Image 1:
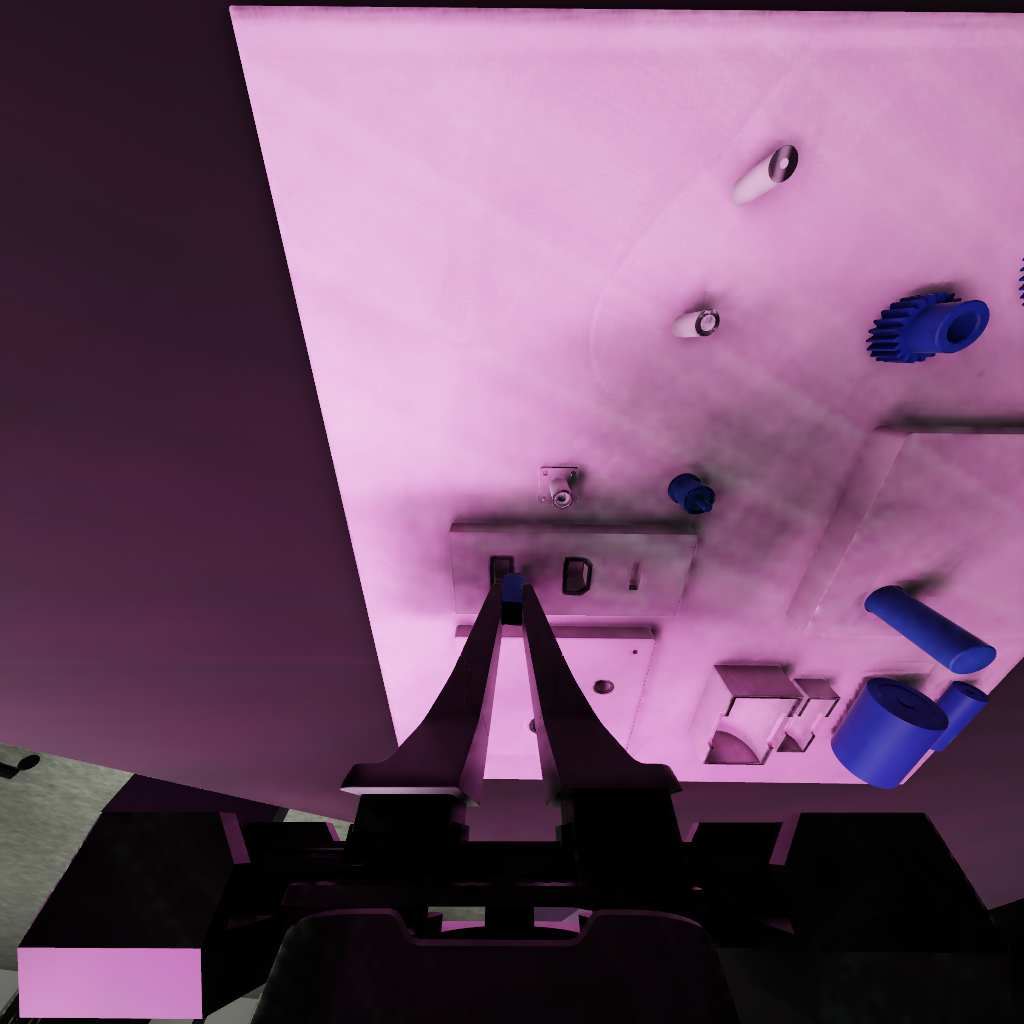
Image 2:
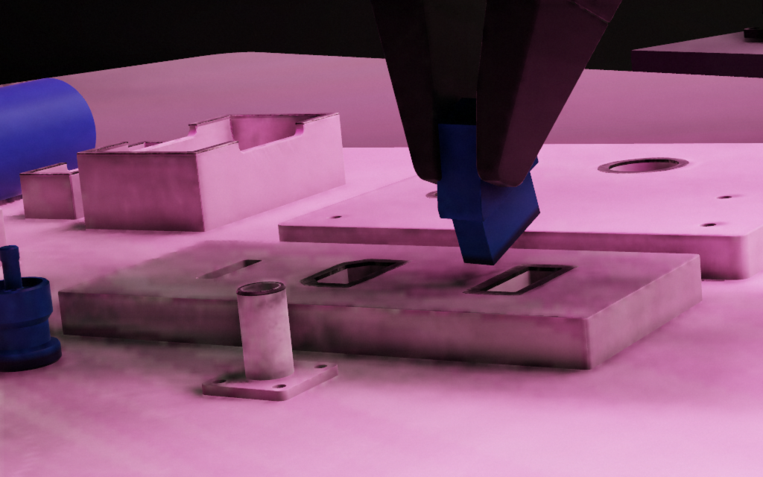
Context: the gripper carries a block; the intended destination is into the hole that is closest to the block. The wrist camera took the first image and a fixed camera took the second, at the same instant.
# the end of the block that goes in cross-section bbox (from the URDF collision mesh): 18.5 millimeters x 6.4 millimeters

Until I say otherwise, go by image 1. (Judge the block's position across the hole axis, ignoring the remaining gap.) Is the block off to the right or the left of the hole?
It's off to the right.

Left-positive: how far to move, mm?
5.5 mm

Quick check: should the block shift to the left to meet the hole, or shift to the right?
It should shift to the left.

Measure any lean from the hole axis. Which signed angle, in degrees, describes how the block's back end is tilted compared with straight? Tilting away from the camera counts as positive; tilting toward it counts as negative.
-20°

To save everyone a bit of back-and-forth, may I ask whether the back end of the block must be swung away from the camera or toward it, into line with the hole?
Away

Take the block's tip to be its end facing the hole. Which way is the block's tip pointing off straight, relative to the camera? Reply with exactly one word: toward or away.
away

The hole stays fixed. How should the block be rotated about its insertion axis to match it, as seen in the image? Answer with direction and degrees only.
counterclockwise 4 degrees

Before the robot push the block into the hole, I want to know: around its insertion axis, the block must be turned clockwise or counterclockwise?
Counterclockwise

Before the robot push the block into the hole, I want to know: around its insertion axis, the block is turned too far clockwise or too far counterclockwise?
Too far clockwise

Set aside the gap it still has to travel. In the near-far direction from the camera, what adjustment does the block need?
Move it nearer the camera.

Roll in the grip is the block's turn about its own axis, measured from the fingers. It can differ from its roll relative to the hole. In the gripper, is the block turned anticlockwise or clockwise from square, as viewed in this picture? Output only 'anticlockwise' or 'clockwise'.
clockwise

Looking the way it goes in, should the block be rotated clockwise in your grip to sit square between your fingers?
No
